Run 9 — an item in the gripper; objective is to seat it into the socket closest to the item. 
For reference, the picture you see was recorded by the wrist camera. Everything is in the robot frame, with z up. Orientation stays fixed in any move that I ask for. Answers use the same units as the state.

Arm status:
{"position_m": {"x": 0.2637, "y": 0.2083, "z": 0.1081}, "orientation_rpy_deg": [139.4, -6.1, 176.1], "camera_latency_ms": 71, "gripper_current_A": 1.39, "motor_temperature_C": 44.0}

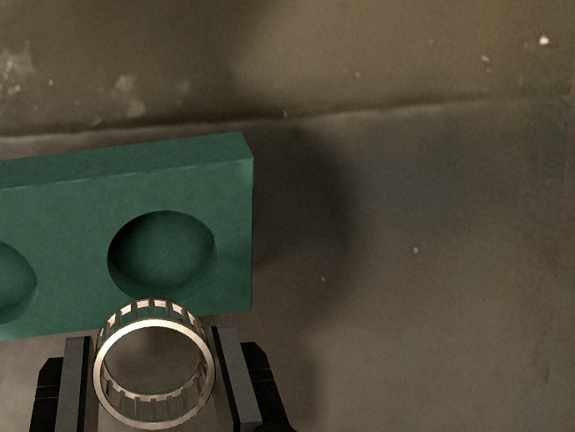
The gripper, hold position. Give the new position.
{"x": 0.2637, "y": 0.2083, "z": 0.1081}
